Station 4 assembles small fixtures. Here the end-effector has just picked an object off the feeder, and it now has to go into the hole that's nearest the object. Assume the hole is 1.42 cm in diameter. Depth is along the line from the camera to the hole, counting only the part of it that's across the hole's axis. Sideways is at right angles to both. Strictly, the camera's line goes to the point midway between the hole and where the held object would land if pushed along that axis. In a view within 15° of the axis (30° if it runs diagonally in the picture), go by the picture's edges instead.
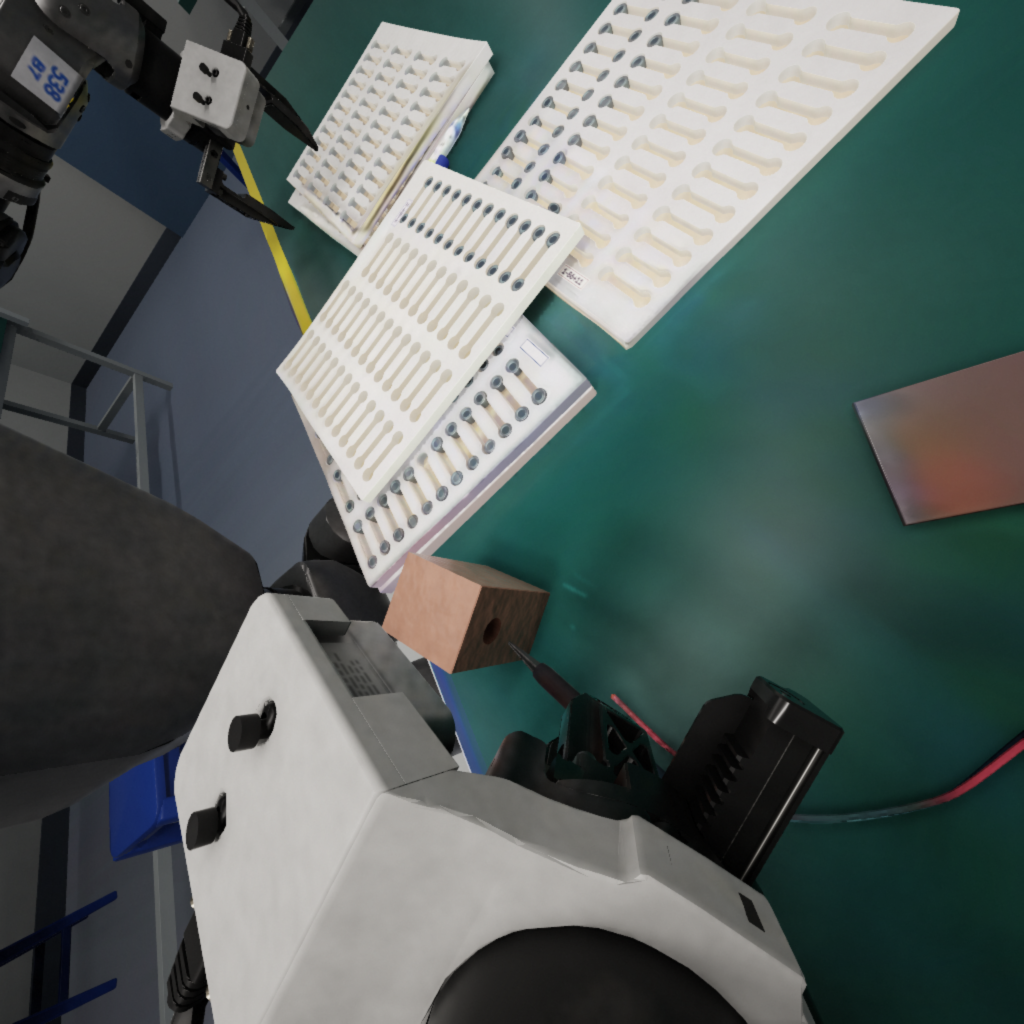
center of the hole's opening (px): (492, 631)
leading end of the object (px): (508, 642)
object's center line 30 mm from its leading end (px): (549, 679)
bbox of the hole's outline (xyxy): [483, 617, 500, 644]
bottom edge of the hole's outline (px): (485, 644)
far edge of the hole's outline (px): (498, 634)
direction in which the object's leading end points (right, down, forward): [-0.61, -0.33, 0.72]
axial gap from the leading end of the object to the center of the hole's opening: 10.2 mm
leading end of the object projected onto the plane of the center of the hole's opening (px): (492, 633)
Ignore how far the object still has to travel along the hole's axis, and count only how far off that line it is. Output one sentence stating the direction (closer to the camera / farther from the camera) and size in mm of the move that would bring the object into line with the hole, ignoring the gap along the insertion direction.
Move it 1.9 mm closer to the camera.
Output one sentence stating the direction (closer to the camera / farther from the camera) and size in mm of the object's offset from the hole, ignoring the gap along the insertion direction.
The object is 1.9 mm farther from the camera.
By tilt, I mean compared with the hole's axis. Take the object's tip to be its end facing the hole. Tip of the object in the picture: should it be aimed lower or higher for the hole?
lower
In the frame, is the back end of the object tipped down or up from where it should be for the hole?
down
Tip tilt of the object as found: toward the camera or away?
As found, the tip is tilted 11° away from the camera.
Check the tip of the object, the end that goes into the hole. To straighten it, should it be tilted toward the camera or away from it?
Toward the camera
